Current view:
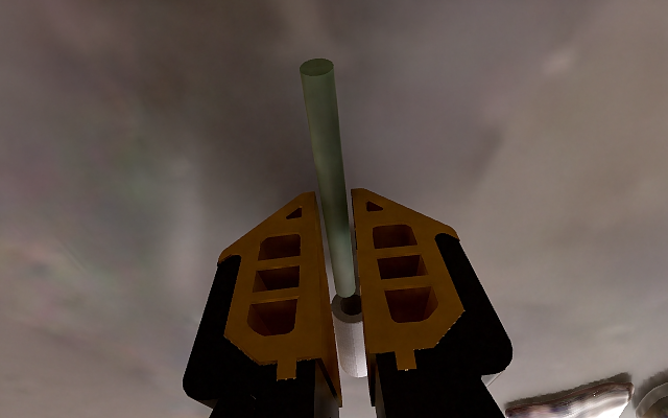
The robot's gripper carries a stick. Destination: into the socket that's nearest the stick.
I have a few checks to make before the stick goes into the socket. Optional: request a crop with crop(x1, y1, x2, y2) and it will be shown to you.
crop(300, 220, 420, 340)
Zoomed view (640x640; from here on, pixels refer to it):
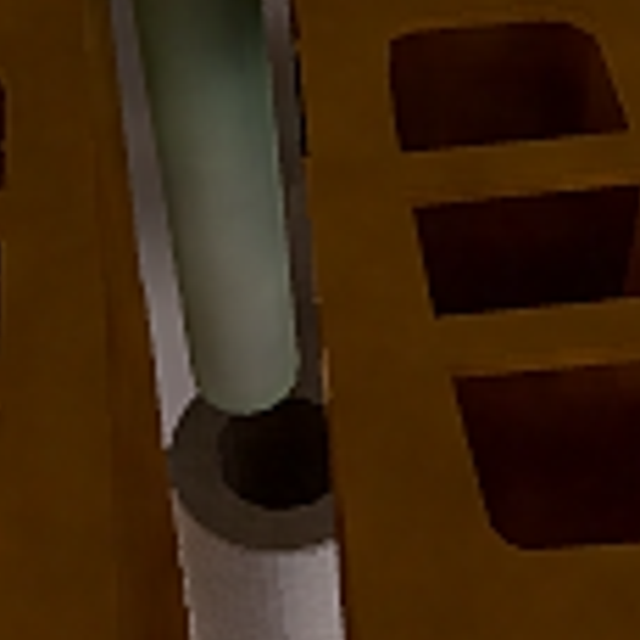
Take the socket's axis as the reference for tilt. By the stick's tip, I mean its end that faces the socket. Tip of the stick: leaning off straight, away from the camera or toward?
Away
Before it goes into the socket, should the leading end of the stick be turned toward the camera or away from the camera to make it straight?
toward
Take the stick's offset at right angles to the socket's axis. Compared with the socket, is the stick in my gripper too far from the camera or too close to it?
It's too far from the camera.
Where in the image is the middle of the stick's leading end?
(244, 366)
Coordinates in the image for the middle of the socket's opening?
(282, 451)
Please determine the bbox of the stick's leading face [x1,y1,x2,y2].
[191, 320, 298, 413]
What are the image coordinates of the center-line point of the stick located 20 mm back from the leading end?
(224, 209)
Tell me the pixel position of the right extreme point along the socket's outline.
(350, 443)
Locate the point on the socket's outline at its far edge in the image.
(275, 395)
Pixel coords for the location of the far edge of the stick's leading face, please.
(239, 320)
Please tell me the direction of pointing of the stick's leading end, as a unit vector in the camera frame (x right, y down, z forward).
[0.09, 0.67, 0.74]
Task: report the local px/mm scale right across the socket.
13.0
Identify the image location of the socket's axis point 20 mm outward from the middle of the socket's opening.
(263, 282)
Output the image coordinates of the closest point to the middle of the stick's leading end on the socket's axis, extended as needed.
(274, 381)
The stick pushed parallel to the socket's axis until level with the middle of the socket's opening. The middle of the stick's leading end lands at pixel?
(253, 436)
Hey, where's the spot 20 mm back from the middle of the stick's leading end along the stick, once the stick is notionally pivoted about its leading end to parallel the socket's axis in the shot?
(222, 185)
